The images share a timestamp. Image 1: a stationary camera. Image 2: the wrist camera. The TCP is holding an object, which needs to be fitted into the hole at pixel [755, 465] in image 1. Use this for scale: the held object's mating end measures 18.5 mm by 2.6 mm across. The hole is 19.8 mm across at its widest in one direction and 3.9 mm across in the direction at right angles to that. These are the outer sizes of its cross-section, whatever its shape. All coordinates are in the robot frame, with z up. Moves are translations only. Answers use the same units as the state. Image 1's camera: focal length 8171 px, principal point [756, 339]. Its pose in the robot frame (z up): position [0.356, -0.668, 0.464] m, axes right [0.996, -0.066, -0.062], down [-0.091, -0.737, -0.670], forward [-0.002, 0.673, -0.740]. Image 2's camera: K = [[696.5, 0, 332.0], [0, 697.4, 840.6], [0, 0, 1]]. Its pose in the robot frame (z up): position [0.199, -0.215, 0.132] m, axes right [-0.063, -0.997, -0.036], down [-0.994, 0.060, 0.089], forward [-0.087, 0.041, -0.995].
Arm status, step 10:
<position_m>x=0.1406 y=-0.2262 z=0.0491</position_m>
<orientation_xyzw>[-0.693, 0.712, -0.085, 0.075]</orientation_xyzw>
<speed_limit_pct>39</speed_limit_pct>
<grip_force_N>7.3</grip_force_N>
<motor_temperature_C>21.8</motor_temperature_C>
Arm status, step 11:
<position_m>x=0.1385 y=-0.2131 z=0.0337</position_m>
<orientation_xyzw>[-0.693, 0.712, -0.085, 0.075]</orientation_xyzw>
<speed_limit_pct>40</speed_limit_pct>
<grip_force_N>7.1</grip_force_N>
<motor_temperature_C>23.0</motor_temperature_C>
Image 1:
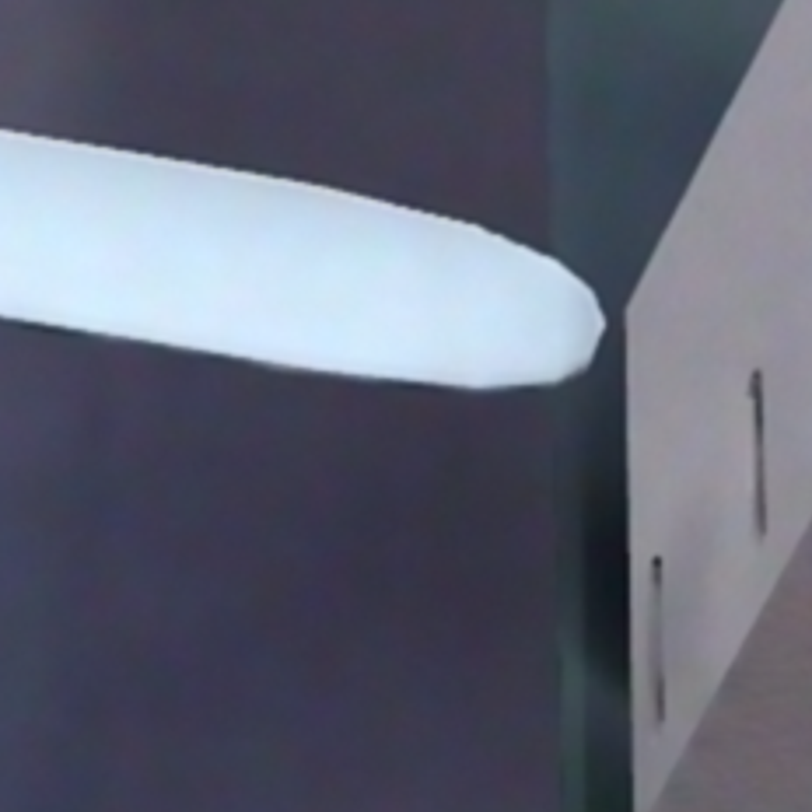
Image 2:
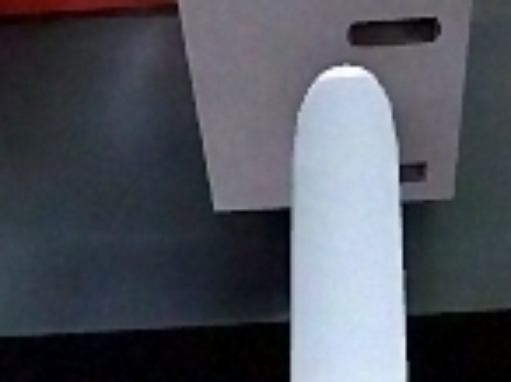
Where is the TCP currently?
x=0.1385 y=-0.2131 z=0.0337
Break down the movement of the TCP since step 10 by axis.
x=-0.0021 y=0.0131 z=-0.0154
